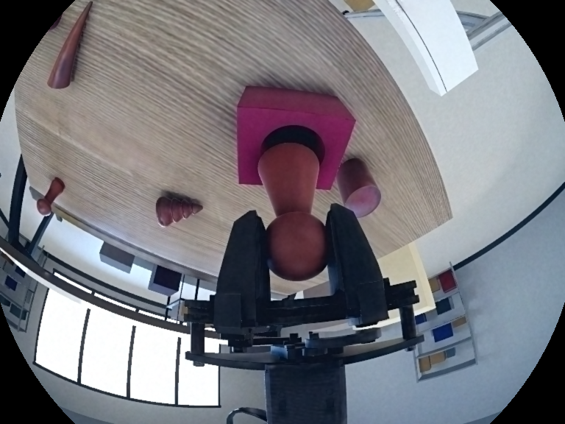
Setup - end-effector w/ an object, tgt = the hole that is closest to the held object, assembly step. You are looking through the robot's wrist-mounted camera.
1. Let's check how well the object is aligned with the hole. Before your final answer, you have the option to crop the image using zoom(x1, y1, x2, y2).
zoom(170, 80, 400, 310)
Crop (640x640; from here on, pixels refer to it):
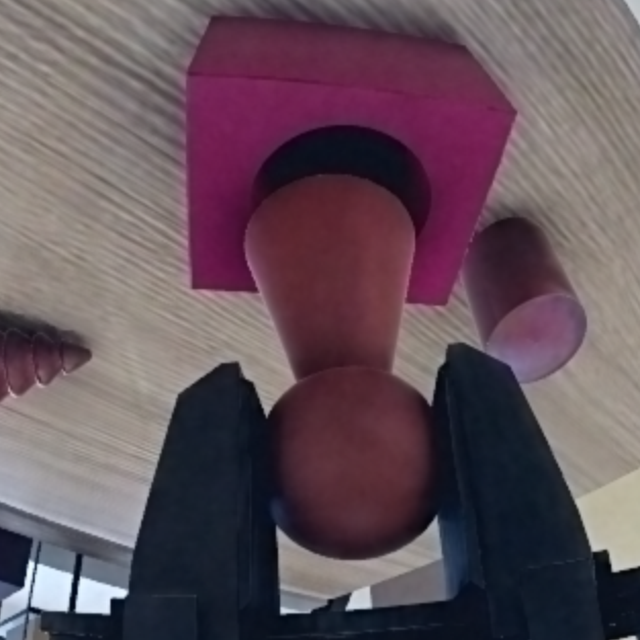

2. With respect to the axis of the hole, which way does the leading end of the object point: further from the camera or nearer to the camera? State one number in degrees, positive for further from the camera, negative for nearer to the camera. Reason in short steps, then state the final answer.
Leading end at x=330, y=243
50 mm back along its center line: x=347, y=430
If it were straight, that would be at x=345, y=427
The difference has a component of 2.7 px further from the camera
At about 3.22 px/mm, that's 2.7 / 3.22 = 0.8 mm
Its rear end leans asin(0.8 / 50) = 1° that way, so its leading end points nearer to the camera
=> -1

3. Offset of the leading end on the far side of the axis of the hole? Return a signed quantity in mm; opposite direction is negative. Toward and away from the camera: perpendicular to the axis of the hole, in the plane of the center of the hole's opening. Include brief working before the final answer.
Leading end at x=330, y=243, hole at x=341, y=206
Gap along the axis ≈ 2.5 mm
Pushed straight in, it lands at x=329, y=237
Its miss has a component of 29.0 px further from the camera
Scale that way ≈ 3.53 px/mm
Offset = 29.0 / 3.53 = 8.2 mm
=> 8.2

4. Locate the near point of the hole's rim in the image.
x=332, y=125

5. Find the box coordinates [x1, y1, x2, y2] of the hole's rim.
[249, 125, 431, 275]

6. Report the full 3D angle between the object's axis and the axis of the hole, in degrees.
1°
